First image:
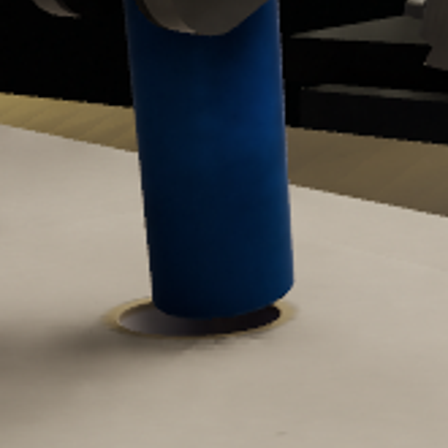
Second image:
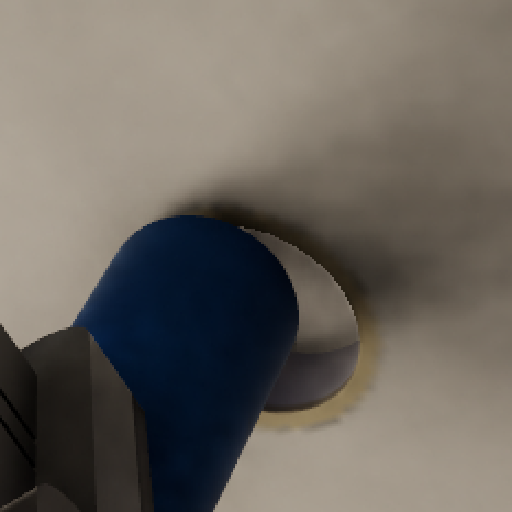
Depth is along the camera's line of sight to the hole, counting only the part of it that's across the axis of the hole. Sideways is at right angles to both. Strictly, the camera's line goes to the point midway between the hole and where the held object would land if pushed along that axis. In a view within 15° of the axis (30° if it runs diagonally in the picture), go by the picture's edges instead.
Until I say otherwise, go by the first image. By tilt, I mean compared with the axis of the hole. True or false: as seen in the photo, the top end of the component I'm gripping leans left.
True

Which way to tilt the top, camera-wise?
Away from the camera.

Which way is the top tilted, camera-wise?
Toward the camera.

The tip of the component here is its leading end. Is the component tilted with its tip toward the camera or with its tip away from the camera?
It's tilted 5.5° with its tip away from the camera.

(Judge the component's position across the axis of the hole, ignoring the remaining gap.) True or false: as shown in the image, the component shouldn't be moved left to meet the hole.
False

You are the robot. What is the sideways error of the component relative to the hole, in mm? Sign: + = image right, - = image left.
+3 mm

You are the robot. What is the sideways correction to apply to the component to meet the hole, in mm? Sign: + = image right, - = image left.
-3 mm

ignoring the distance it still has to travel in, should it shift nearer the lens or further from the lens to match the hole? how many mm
further from the lens, 3 mm
